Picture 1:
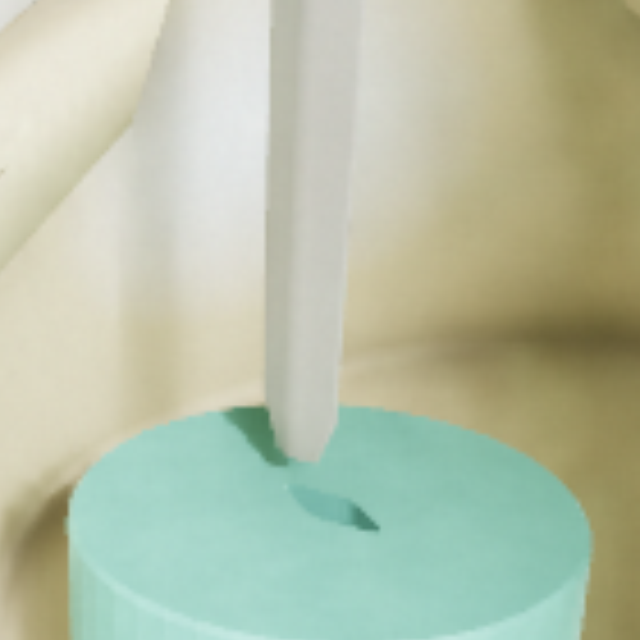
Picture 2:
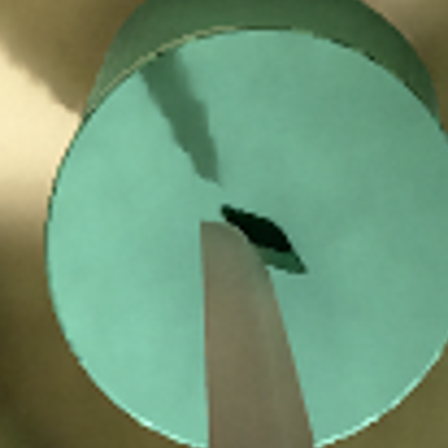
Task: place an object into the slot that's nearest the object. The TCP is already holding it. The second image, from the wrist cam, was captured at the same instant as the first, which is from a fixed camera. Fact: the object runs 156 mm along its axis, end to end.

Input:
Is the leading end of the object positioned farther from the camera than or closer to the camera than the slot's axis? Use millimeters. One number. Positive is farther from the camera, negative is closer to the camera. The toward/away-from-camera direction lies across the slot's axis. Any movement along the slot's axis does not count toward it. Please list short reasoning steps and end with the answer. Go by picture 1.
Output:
Leading end at [296, 454], slot at [331, 507]
Gap along the axis ≈ 4.2 mm
Pushed straight in, it lands at [294, 497]
Its miss has a component of 7.9 px farther from the camera
Scale that way ≈ 5.23 px/mm
Offset = 7.9 / 5.23 = 1.5 mm
Answer: 1.5
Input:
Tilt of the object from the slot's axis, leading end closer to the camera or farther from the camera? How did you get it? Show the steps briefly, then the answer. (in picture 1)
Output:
If it were straight, the object would be seen about 65° from end-on
It's seen about 56° from end-on
Its rear end leans 65 - 56 = 9° closer to the camera, so its leading end points farther from the camera
Answer: farther
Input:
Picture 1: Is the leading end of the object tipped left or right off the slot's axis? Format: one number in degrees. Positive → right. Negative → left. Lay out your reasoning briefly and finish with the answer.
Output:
Leading end at [296, 454]
30 mm back along its center line: [305, 132]
If it were straight, that would be at [317, 116]
The difference has a component of 10.1 px left
At about 12.65 px/mm, that's 10.1 / 12.65 = 0.8 mm
Its rear end leans asin(0.8 / 30) = 2° that way, so its leading end points right
Answer: 2
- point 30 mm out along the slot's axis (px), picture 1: [353, 173]
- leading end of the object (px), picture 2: [232, 234]
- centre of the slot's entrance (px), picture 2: [262, 241]
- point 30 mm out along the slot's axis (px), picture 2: [280, 273]
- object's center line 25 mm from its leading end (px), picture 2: [240, 300]
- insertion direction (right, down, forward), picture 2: [-0.14, 0.02, 0.99]
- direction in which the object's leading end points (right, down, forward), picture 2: [-0.13, -0.13, 0.98]
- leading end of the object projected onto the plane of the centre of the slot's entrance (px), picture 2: [230, 230]
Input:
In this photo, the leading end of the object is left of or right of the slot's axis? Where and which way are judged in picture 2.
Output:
left
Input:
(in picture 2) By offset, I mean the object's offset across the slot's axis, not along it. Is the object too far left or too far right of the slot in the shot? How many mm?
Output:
Left, 3.4 mm
